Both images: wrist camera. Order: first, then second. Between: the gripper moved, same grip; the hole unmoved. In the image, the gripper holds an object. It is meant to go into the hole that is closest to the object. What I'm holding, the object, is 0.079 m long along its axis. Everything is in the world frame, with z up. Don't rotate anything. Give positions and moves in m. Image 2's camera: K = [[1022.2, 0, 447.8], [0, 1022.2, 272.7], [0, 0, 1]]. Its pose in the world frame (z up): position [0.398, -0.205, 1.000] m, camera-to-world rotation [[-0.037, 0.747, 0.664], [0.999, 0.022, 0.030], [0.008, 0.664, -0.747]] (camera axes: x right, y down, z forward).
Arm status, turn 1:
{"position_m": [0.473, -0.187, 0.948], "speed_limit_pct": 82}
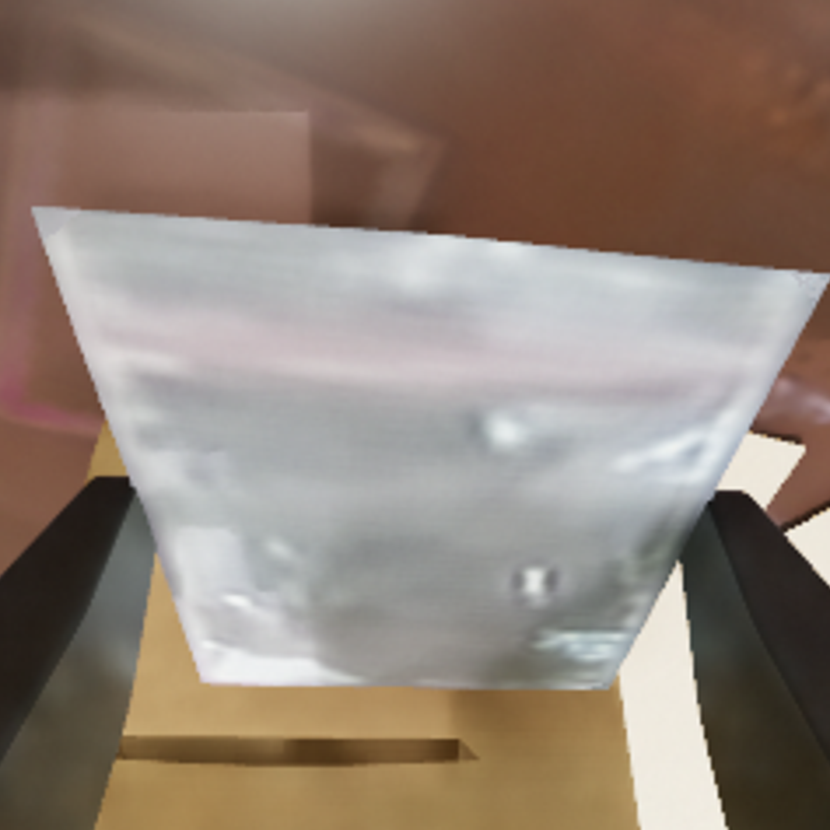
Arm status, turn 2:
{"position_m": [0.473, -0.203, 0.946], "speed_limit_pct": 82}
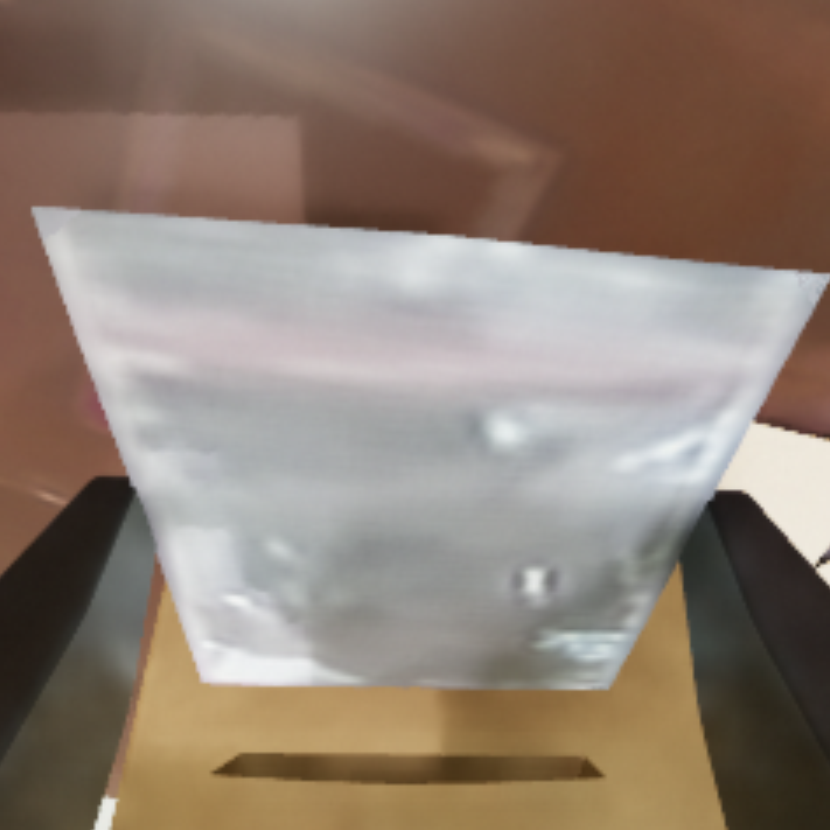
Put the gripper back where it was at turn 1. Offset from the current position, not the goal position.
[0.000, 0.016, 0.002]
